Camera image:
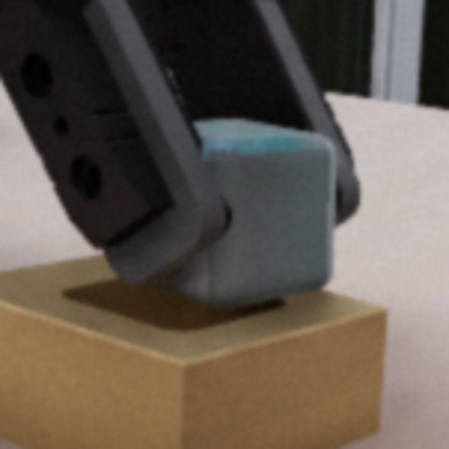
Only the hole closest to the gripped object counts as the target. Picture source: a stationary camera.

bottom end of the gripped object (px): (231, 287)
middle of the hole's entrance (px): (175, 298)
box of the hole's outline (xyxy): [43, 266, 301, 334]
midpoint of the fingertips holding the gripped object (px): (232, 205)
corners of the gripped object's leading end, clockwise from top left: (119, 282), (239, 264), (341, 293), (221, 314)
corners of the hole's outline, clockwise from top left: (43, 291), (170, 266), (301, 304), (180, 334)
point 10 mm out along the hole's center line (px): (176, 237)
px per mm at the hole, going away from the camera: 1.6
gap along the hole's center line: 2.9 mm
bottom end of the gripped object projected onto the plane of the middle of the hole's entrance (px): (230, 304)
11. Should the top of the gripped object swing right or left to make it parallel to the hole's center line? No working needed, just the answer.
right
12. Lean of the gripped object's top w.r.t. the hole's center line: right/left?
left
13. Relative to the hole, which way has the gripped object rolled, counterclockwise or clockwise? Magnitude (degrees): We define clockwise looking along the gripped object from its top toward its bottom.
clockwise, 9°
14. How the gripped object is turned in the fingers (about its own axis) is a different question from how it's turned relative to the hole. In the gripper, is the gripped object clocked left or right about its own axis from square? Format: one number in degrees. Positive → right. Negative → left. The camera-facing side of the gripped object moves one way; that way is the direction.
-9
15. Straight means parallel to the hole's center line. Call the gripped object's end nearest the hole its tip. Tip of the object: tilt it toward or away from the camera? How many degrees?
Away, 2°
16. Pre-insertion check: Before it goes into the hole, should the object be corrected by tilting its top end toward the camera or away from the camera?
Its top end should be tilted 2° toward the camera.
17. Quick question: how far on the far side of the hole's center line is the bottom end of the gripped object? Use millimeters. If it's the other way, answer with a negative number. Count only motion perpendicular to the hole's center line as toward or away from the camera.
-2.2
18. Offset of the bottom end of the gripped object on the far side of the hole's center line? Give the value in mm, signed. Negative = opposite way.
-2.2
